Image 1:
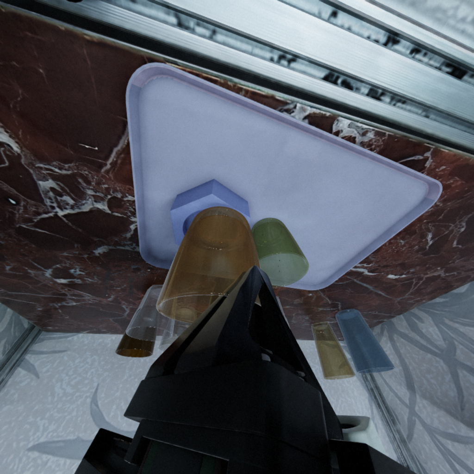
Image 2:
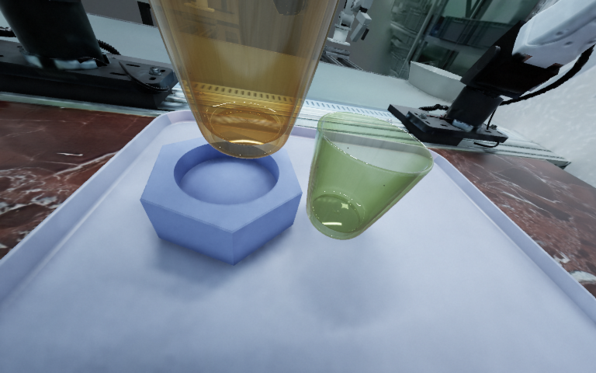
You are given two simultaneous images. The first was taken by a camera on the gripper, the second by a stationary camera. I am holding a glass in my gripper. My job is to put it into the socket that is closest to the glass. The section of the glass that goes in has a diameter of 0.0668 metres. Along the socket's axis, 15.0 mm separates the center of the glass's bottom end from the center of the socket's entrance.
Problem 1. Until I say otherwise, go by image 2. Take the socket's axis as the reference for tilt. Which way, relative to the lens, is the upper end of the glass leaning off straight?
Toward the lens
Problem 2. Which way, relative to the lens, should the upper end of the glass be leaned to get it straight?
Away from the lens
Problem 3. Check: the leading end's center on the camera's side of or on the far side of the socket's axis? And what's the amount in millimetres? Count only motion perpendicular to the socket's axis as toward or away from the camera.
23.9 mm to the far side
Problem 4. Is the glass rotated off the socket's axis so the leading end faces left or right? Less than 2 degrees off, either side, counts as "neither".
neither
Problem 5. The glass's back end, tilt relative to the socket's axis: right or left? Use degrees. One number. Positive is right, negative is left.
-1
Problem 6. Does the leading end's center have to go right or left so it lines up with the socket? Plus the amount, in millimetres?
11.6 mm left
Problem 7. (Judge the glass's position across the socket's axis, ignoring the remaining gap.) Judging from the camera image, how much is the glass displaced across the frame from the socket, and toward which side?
11.6 mm toward the right
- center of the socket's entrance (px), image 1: [210, 232]
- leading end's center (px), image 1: [221, 226]
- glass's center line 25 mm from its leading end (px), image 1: [219, 244]
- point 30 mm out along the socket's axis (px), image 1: [208, 249]
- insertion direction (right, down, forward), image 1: [-0.04, -0.68, 0.73]
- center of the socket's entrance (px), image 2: [230, 167]
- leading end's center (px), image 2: [247, 132]
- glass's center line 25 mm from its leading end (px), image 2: [247, 100]
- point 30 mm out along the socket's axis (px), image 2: [229, 128]
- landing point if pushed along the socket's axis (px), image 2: [246, 149]
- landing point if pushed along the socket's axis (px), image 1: [221, 218]
